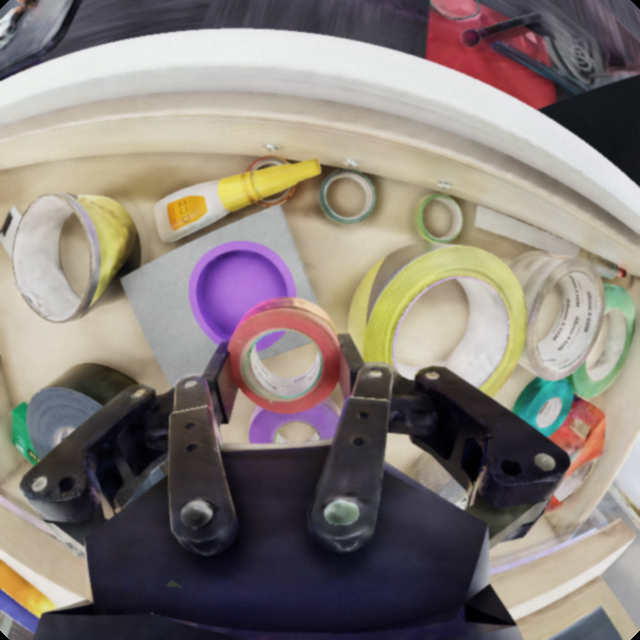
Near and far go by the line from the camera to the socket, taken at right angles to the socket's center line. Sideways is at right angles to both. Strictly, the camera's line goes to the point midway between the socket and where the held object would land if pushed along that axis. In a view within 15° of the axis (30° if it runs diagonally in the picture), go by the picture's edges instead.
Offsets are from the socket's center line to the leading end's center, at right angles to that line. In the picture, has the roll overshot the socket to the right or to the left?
It has overshot to the right.
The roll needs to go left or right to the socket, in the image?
Left
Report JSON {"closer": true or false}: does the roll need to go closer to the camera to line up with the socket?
{"closer": true}
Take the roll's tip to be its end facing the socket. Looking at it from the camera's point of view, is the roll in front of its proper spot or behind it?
behind
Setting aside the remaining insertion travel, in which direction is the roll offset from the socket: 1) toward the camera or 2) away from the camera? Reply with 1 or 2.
2
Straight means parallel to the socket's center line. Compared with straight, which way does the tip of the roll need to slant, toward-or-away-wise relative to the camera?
Away from the camera
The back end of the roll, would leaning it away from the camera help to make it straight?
No
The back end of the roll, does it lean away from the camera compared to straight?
Yes
